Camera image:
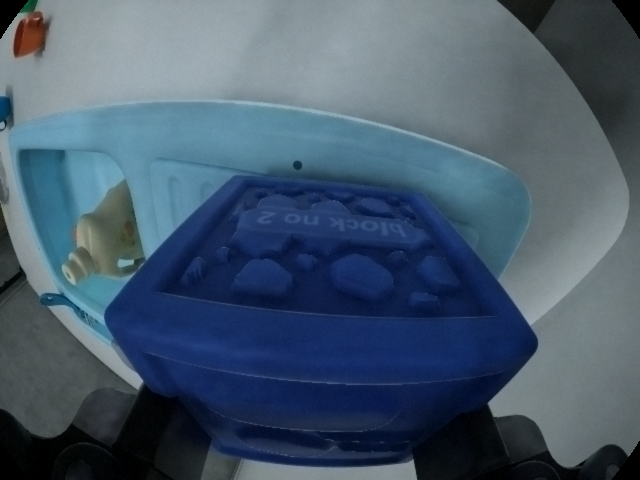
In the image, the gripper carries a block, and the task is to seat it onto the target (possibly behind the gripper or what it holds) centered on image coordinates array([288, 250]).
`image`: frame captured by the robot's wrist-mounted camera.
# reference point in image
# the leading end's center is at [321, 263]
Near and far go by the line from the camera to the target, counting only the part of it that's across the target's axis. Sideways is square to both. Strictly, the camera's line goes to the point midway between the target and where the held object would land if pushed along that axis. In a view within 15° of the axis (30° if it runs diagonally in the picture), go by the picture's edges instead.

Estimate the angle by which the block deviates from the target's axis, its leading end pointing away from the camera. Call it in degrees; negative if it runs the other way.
4
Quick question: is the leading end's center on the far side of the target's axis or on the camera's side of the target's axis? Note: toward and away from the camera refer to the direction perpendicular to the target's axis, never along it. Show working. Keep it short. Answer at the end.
Leading end at [321, 263], target at [288, 250]
Gap along the axis ≈ 8.3 mm
Pushed straight on, it lands at [326, 249]
Its miss has a component of 17.0 px towards the camera
Scale that way ≈ 2.36 px/mm
Offset = 17.0 / 2.36 = 7.2 mm
So: Camera's side
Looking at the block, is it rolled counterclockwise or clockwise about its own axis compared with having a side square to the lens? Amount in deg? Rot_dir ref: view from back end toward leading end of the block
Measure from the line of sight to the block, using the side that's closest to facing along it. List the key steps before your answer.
Across its leading end, its midline runs from [237, 255] to [404, 269]
Square to the camera, that would run from [237, 259] to [405, 265]
So it's rolled about 4° clockwise
So: Clockwise, 4°
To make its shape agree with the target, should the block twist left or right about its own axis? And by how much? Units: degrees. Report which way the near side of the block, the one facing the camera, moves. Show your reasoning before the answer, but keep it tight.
Across its leading end, its midline runs from [237, 255] to [404, 269]
Matched to the target, that would run from [237, 250] to [402, 274]
So it's rolled about 4° left
So: Right, 4°
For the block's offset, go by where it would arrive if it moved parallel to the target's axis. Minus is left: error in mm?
11.7 mm
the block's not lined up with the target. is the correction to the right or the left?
to the left
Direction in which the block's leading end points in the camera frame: [0.02, -0.49, 0.87]
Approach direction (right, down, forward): [0.19, -0.50, 0.85]
